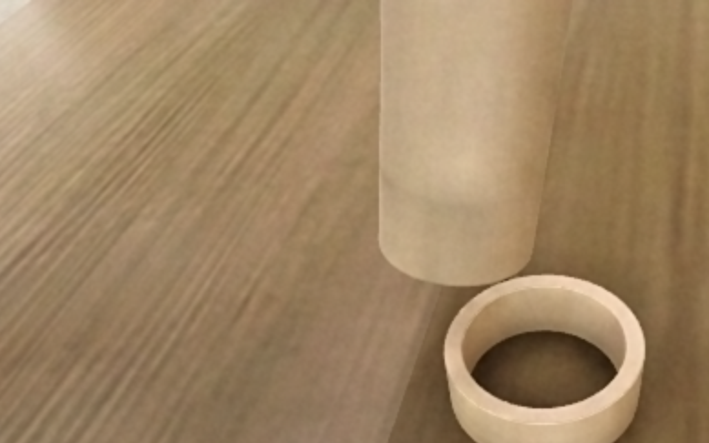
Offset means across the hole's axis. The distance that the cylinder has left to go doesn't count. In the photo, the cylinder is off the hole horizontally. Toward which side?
The left side
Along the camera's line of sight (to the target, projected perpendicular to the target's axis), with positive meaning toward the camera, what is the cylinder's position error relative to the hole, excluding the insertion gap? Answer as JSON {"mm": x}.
{"mm": -10.5}
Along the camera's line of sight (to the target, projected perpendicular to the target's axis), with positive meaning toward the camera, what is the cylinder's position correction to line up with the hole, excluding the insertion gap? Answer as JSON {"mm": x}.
{"mm": 10.5}
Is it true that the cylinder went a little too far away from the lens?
Yes
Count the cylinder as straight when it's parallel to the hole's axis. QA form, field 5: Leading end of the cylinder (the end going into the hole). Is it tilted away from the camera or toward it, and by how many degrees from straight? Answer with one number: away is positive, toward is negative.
-8°
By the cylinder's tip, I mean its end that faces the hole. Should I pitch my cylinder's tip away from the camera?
Yes.
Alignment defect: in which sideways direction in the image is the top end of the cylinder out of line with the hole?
Right
